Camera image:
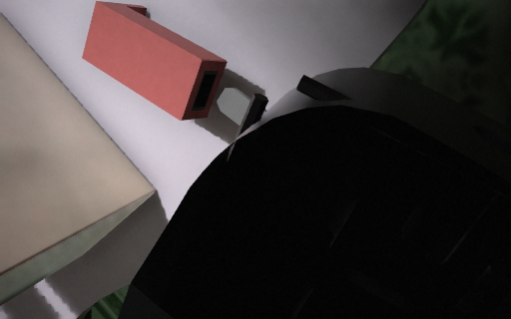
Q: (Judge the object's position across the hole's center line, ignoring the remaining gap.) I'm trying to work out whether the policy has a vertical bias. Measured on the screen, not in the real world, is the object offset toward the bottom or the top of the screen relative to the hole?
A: Top

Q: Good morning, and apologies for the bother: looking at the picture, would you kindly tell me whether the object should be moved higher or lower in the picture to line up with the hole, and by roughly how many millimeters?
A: Lower, by 1.6 mm

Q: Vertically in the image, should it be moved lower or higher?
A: Lower

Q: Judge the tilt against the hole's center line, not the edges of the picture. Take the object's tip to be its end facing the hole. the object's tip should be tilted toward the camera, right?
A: no

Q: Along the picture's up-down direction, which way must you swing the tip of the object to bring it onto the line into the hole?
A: Downward
